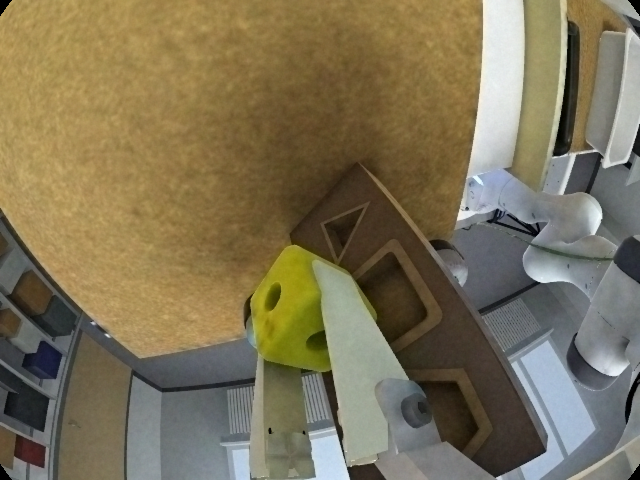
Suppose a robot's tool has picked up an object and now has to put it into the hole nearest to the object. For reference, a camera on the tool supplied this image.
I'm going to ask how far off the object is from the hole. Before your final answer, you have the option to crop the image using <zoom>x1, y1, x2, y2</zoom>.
<zoom>210, 180, 490, 460</zoom>
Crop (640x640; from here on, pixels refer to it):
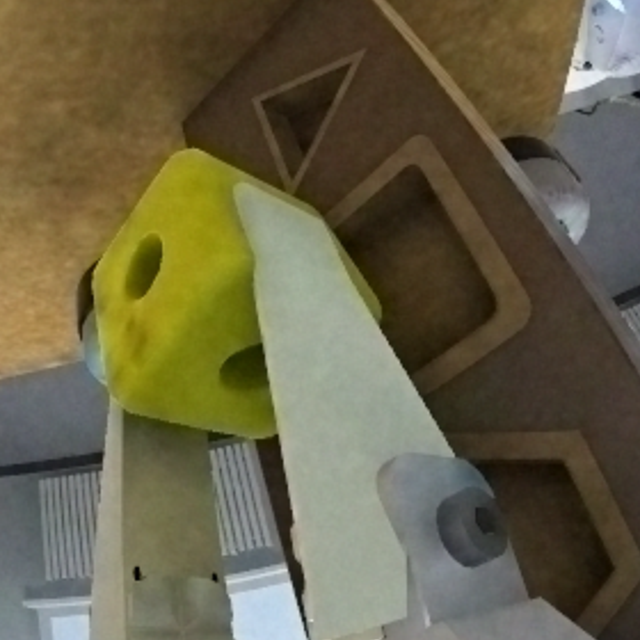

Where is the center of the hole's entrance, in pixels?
(379, 288)

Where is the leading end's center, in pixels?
(298, 323)

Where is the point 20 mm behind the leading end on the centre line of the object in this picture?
(214, 293)

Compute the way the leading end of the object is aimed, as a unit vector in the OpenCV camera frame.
[0.77, 0.42, 0.48]

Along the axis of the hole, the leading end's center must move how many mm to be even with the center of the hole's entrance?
8.3 mm

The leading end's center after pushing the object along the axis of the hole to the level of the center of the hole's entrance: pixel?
(326, 331)

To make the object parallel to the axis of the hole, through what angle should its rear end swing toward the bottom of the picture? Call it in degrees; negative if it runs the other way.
0

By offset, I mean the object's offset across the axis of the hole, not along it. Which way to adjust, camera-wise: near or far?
Near.

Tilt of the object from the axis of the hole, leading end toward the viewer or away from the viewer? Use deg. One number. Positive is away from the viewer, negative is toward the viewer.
-5

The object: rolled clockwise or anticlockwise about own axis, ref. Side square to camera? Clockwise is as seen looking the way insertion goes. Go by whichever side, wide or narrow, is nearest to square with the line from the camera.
Clockwise

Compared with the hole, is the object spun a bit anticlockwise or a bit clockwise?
anticlockwise

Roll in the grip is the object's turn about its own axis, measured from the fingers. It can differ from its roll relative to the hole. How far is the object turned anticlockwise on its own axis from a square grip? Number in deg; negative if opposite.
12
